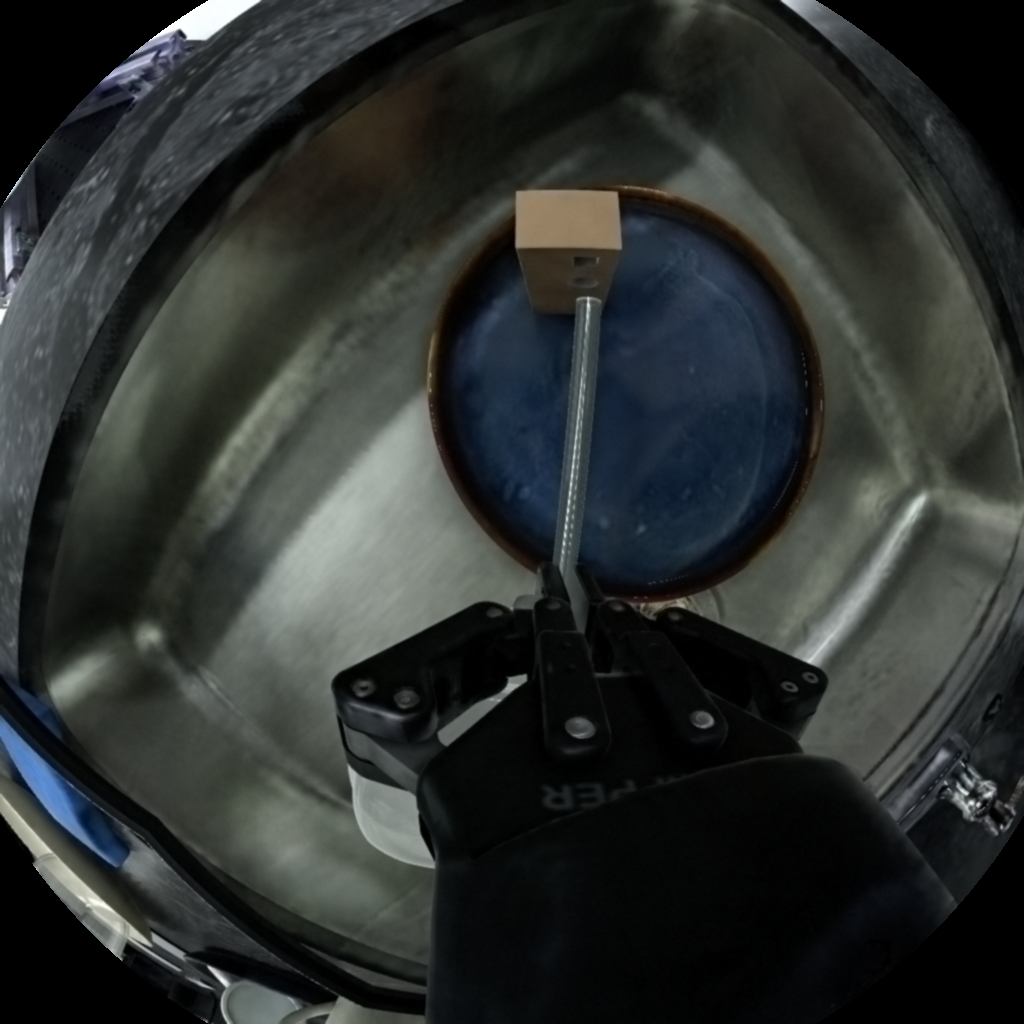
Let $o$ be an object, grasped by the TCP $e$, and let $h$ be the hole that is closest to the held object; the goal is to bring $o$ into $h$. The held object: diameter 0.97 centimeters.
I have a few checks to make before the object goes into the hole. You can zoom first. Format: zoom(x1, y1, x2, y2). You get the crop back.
zoom(520, 260, 680, 420)
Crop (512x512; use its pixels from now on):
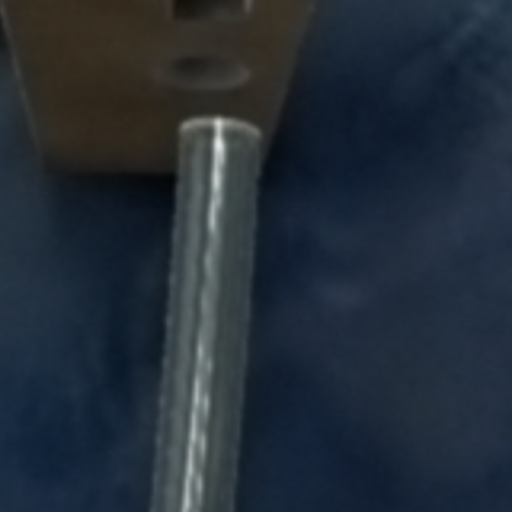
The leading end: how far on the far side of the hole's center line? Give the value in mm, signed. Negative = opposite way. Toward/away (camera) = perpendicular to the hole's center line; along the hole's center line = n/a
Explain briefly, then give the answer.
Leading end at (220, 131), hole at (202, 74)
Gap along the axis ≈ 6.9 mm
Pushed straight in, it lands at (219, 80)
Its miss has a component of 6.3 px farther from the camera
Scale that way ≈ 2.8 px/mm
Offset = 6.3 / 2.8 = 2.2 mm
Final answer: 2.2
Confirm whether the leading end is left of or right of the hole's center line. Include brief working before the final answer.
Leading end at (220, 131), hole at (202, 74)
Gap along the axis ≈ 6.9 mm
Pushed straight in, it lands at (219, 80)
Its miss has a component of 16.5 px right
Scale that way ≈ 8.1 px/mm
Offset = 16.5 / 8.1 = 2.0 mm
Final answer: right
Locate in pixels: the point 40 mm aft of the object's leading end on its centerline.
(198, 442)
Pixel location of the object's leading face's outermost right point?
(260, 134)
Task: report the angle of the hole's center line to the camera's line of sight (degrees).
69°
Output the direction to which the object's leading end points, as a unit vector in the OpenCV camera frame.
[0.08, -0.98, -0.18]
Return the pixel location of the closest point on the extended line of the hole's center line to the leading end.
(203, 125)
